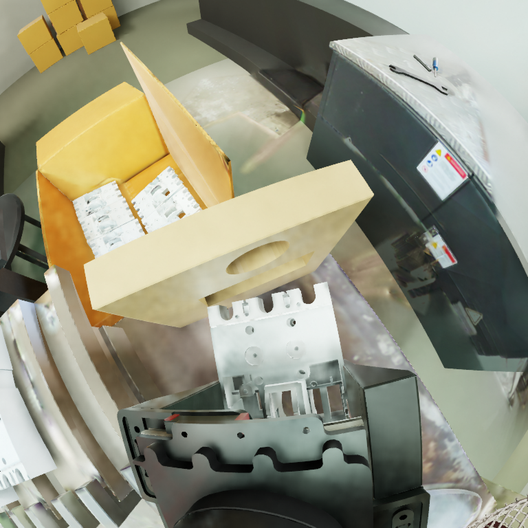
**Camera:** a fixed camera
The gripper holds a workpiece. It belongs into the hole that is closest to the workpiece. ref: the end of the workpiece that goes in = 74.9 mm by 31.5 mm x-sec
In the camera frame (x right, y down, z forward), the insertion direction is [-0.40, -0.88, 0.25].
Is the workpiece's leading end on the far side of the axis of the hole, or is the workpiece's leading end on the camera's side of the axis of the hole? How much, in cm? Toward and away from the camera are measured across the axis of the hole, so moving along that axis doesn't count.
Can't tell exactly from this view: probably between 0.80 cm to the camera's side and 0.50 cm to the far side. A closer look or another angle would help.
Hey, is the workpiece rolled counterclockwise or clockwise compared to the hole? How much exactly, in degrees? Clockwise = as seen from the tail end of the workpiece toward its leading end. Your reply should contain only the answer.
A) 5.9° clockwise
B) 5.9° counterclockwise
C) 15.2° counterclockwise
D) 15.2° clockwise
C
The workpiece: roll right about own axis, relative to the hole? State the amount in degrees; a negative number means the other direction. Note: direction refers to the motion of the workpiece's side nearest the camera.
-15.2
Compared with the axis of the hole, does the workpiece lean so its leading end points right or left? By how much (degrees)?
Right, 13.6°
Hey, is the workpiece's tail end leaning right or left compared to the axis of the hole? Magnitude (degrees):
Left, 13.6°
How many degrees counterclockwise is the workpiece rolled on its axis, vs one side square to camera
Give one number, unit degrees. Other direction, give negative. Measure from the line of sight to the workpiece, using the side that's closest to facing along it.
11.0
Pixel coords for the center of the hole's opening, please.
[258, 280]
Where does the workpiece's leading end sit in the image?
[269, 298]
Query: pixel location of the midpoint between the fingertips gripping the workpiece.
[288, 389]
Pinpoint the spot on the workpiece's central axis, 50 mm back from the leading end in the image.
[283, 374]
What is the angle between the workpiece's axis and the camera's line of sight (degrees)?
82.2°
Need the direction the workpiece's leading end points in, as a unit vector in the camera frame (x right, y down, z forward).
[-0.17, -0.95, 0.27]
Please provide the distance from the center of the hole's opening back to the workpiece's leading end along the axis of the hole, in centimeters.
1.31 cm
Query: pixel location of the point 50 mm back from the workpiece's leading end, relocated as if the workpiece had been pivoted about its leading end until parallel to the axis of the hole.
[301, 368]
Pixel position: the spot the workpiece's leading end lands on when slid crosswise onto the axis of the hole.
[266, 299]
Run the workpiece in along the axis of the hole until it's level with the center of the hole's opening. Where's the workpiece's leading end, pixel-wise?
[261, 280]
